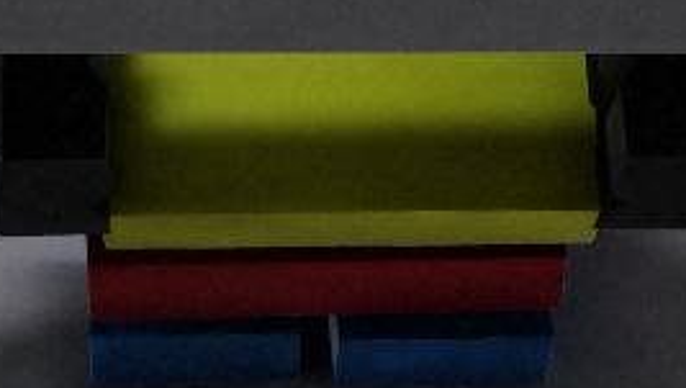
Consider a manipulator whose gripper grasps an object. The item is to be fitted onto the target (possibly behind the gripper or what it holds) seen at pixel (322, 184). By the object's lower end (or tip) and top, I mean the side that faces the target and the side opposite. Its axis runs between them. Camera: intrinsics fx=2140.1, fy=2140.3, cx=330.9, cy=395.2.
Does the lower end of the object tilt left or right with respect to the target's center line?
Left
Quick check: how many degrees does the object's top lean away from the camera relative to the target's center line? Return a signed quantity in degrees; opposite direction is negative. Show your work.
If it were straight, the object would be seen about 47° from end-on
It's seen about 28° from end-on
Its top leans 47 - 28 = 19° toward the camera, so its lower end points away from the camera
=> -19
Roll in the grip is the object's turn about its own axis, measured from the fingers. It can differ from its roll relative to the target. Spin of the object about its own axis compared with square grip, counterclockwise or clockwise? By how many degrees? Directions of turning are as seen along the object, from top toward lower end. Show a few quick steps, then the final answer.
Across its lower end, its midline runs from x=102, y=151 to x=583, y=147
Square in the fingers, that would run from x=102, y=150 to x=584, y=148
So it's rolled about 0°
=> 0 deg
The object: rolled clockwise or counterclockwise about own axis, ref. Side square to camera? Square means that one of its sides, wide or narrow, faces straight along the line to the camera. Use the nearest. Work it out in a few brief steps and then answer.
Across its lower end, its midline runs from x=102, y=151 to x=583, y=147
Square to the camera, that would run from x=106, y=108 to x=583, y=190
So it's rolled about 11° counterclockwise
=> Counterclockwise
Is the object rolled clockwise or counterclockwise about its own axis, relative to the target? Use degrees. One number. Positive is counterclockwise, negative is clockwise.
-1
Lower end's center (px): x=345, y=149
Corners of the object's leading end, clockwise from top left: x=101, y=55, x=574, y=53, x=593, y=244, x=103, y=250
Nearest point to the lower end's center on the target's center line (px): x=326, y=144
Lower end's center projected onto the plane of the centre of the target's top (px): x=342, y=189
